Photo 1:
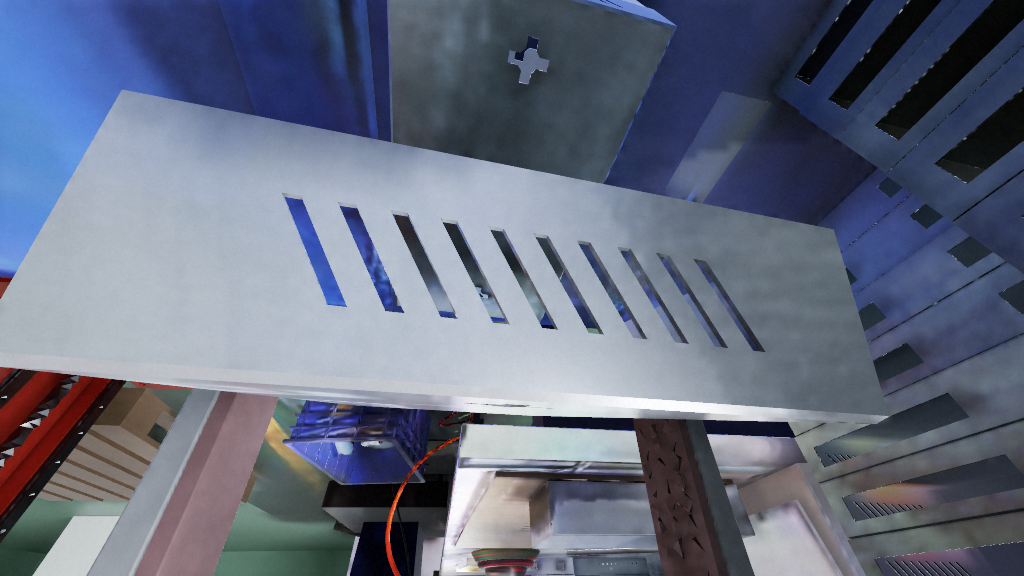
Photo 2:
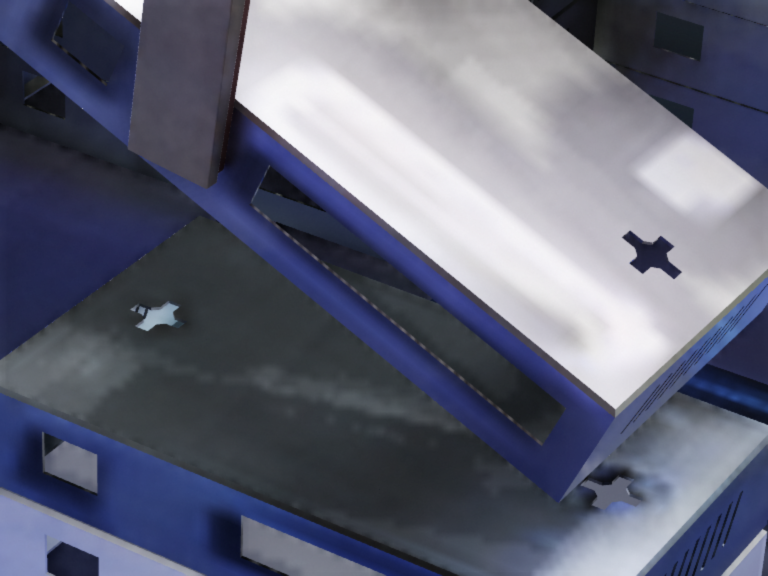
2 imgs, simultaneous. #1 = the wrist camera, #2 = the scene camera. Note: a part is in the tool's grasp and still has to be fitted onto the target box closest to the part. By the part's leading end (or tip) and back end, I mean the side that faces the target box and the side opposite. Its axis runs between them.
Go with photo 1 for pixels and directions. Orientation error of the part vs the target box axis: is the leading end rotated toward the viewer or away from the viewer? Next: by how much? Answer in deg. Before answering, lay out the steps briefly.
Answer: If it were straight, the part would be seen about 53° from end-on
It's seen about 76° from end-on
Its back end leans 76 - 53 = 23° away from the viewer, so its leading end points toward the viewer
Answer: toward, 23°
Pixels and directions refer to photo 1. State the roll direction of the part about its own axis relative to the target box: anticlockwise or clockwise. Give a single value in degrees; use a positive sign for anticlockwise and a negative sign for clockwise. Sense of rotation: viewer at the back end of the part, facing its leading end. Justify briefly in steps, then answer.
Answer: Across its leading end, its midline runs from (326, 307) to (596, 336)
Matched to the target box, that would run from (327, 307) to (597, 335)
So it's rolled about 1° clockwise
Answer: -1
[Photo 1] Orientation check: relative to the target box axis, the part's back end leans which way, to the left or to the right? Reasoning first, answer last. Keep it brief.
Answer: Leading end at (471, 322)
20 mm back along its center line: (465, 383)
If it were straight, that would be at (467, 375)
The difference has a component of 2.4 px to the left
At about 3.22 px/mm, that's 2.4 / 3.22 = 0.7 mm
Its back end leans asin(0.7 / 20) = 2° that way, so its leading end points to the right
Answer: left
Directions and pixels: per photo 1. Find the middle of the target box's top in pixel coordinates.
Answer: (493, 209)
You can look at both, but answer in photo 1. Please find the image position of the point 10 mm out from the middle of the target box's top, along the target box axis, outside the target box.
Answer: (493, 222)
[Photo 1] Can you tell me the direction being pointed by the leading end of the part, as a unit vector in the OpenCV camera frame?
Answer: [0.05, -0.94, 0.34]
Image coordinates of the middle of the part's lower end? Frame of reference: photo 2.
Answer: (374, 166)
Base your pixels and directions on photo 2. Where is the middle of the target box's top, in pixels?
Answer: (374, 402)
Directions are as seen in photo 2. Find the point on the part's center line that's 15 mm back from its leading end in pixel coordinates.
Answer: (400, 118)
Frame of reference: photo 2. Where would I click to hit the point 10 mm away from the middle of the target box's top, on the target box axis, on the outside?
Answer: (376, 366)
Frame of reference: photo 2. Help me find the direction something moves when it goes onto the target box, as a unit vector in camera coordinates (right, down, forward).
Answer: [-0.04, 0.85, 0.53]
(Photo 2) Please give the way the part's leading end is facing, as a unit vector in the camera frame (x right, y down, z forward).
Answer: [-0.37, 0.66, 0.65]
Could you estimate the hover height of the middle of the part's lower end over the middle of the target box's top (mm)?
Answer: 66.4 mm
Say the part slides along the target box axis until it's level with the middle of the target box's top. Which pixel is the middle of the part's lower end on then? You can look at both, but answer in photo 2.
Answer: (363, 416)
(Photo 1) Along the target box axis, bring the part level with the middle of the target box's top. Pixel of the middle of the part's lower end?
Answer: (479, 208)
